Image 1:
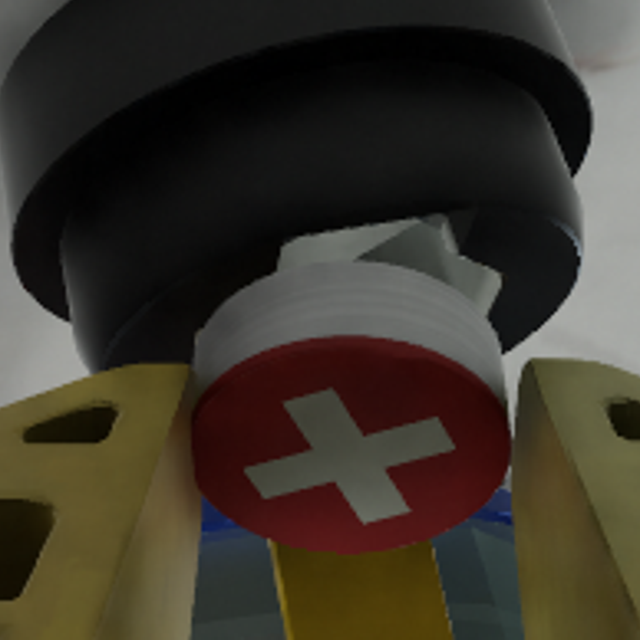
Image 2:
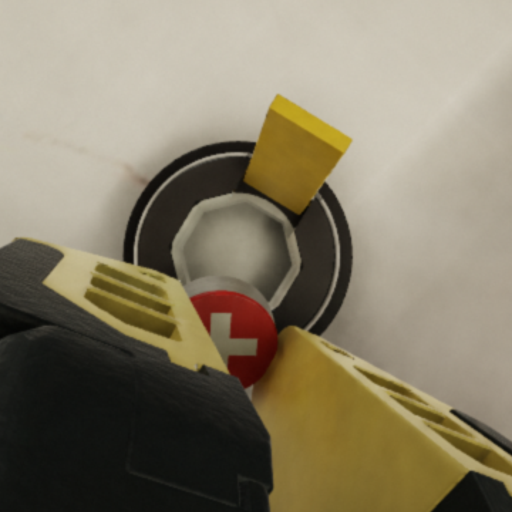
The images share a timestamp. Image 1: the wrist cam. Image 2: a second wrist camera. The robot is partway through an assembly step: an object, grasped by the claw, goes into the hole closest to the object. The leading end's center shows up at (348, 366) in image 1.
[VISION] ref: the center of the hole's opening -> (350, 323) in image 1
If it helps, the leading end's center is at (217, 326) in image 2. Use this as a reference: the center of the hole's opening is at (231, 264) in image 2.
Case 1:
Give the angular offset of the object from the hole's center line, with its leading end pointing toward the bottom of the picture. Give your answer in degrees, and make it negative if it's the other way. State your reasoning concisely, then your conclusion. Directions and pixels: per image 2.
Leading end at (217, 326)
10 mm back along its center line: (219, 352)
If it were straight, that would be at (214, 331)
The difference has a component of 21.3 px toward the bottom of the picture
At about 5.49 px/mm, that's 21.3 / 5.49 = 3.9 mm
Its tail end leans asin(3.9 / 10) = 23° that way, so its leading end points toward the top of the picture
Final answer: -23
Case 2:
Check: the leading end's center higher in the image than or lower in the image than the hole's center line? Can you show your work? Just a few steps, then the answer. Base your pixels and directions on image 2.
Leading end at (217, 326), hole at (231, 264)
Gap along the axis ≈ 8.3 mm
Pushed straight in, it lands at (219, 322)
Its miss has a component of 57.7 px toward the bottom of the picture
Scale that way ≈ 4.8 px/mm
Offset = 57.7 / 4.8 = 12.0 mm
Final answer: Lower
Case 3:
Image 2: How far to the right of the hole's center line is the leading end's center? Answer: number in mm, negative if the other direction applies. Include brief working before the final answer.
Leading end at (217, 326), hole at (231, 264)
Gap along the axis ≈ 8.3 mm
Pushed straight in, it lands at (219, 322)
Its miss has a component of 12.2 px to the left
Scale that way ≈ 4.8 px/mm
Offset = 12.2 / 4.8 = 2.5 mm
Final answer: -2.5
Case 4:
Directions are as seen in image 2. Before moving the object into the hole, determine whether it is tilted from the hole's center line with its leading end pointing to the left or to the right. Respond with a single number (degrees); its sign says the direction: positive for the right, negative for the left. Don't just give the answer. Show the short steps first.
Leading end at (217, 326)
10 mm back along its center line: (219, 352)
If it were straight, that would be at (214, 331)
The difference has a component of 5.1 px to the right
At about 5.52 px/mm, that's 5.1 / 5.52 = 0.9 mm
Its tail end leans asin(0.9 / 10) = 5° that way, so its leading end points to the left
Final answer: -5
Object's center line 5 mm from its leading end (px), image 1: (348, 422)
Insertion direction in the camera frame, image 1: [-0.25, -0.78, 0.57]
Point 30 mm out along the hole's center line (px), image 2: (225, 264)
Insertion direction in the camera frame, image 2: [0.03, -0.05, 1.00]
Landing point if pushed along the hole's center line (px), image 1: (319, 264)
